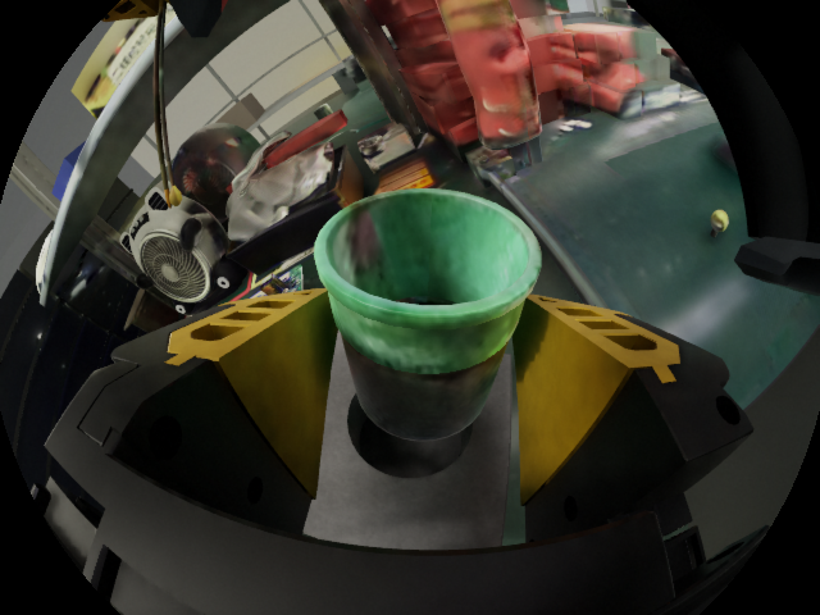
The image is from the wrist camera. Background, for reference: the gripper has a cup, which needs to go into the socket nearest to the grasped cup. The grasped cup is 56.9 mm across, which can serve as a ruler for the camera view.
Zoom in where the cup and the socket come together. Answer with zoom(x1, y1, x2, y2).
zoom(170, 90, 620, 540)
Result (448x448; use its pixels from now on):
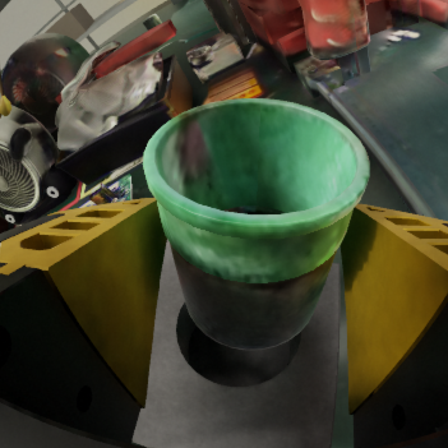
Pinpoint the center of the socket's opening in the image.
[238, 325]
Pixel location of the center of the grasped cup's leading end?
[251, 287]
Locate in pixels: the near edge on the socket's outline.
[235, 387]
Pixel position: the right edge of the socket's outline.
[301, 326]
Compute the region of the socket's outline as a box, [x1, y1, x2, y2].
[176, 273, 301, 387]
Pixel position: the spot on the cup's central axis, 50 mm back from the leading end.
[255, 202]
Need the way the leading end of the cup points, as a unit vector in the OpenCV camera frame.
[0.01, 0.69, 0.72]
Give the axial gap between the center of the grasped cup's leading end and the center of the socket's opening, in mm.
19 mm
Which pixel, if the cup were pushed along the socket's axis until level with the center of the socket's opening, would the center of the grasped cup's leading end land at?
[249, 307]
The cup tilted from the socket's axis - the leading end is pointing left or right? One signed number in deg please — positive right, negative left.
0
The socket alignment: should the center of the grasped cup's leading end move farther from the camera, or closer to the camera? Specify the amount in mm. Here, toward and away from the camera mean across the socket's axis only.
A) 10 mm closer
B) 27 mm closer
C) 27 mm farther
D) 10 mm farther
A
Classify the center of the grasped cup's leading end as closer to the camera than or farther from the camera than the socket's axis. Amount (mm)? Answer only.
farther, 10 mm
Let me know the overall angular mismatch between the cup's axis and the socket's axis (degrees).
0 degrees
